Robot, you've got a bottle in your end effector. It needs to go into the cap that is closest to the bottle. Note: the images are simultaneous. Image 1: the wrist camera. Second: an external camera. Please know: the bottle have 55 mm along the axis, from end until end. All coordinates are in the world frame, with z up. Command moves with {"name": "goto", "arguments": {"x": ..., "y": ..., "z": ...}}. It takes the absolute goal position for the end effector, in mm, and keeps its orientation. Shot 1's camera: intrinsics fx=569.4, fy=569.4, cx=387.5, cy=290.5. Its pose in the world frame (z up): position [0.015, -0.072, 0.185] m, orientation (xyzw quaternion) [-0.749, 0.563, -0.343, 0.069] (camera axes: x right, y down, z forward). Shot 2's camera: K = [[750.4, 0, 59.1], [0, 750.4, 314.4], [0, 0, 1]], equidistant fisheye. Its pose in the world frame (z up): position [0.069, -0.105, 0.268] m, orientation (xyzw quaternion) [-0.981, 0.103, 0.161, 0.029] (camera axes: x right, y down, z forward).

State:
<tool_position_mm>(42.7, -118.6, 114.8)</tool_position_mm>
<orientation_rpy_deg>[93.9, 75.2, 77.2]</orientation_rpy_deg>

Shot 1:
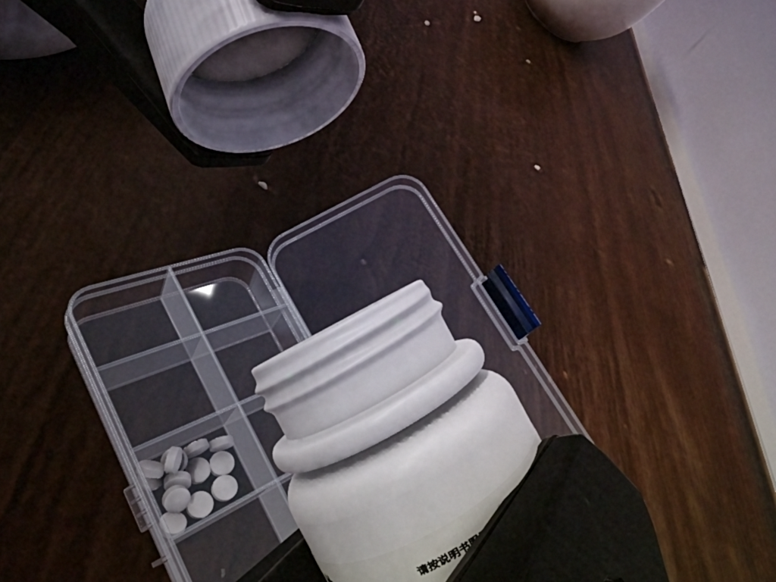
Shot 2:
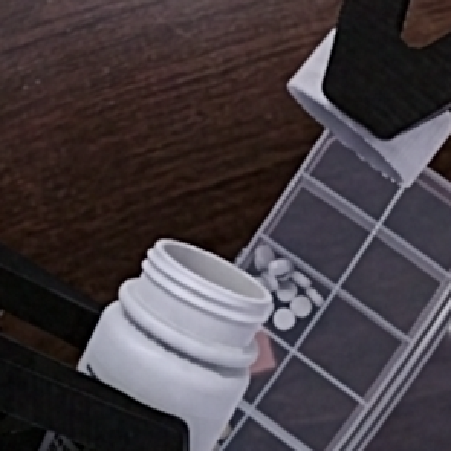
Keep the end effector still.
{"name": "goto", "arguments": {"x": 42.7, "y": -118.6, "z": 114.8}}
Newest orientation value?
[93.9, 75.2, 77.2]
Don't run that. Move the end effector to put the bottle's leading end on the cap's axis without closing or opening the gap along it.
{"name": "goto", "arguments": {"x": 44.6, "y": -121.2, "z": 114.8}}
